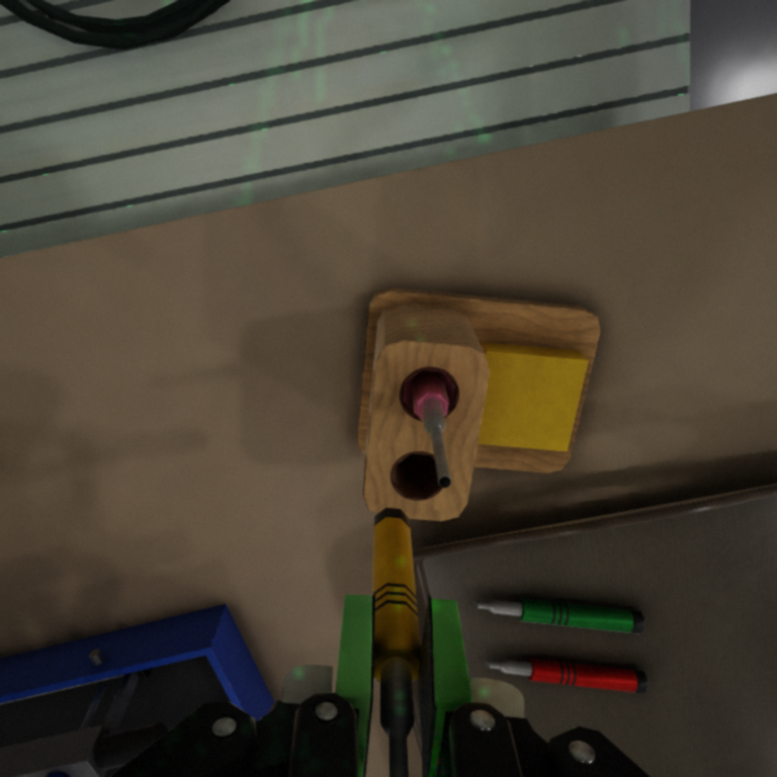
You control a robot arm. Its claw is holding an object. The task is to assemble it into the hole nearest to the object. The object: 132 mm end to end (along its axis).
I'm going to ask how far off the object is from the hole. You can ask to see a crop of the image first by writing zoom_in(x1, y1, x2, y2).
zoom_in(240, 400, 470, 630)
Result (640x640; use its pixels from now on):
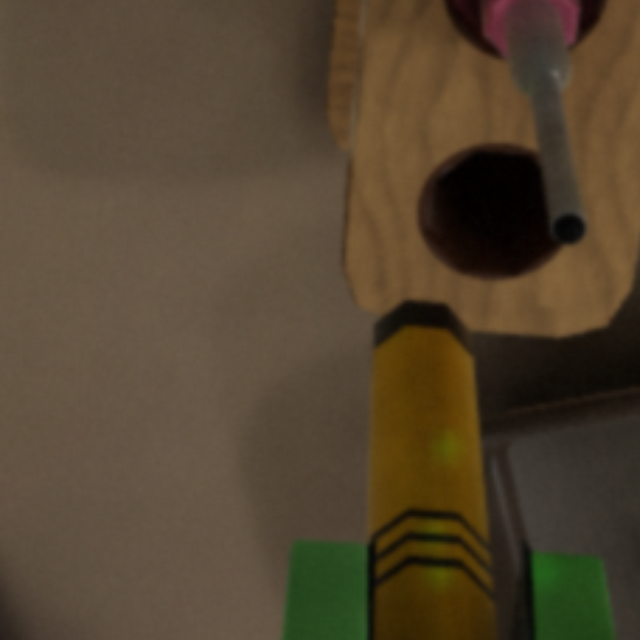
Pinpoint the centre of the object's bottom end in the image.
(420, 340)
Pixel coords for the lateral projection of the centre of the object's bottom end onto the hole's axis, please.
(508, 337)
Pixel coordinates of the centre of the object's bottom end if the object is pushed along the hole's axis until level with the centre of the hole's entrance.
(418, 215)
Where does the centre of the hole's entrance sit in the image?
(495, 212)
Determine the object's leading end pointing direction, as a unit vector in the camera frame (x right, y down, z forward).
[-0.01, -0.29, 0.96]
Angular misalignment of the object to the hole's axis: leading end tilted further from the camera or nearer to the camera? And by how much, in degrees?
5° further
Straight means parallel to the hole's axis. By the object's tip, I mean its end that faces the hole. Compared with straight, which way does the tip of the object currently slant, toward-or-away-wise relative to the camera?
Away from the camera
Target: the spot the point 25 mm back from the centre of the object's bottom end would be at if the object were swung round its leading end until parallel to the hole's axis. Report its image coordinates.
(422, 459)
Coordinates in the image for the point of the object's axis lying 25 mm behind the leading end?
(423, 444)
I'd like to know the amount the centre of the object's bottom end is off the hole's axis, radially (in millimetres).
12.0
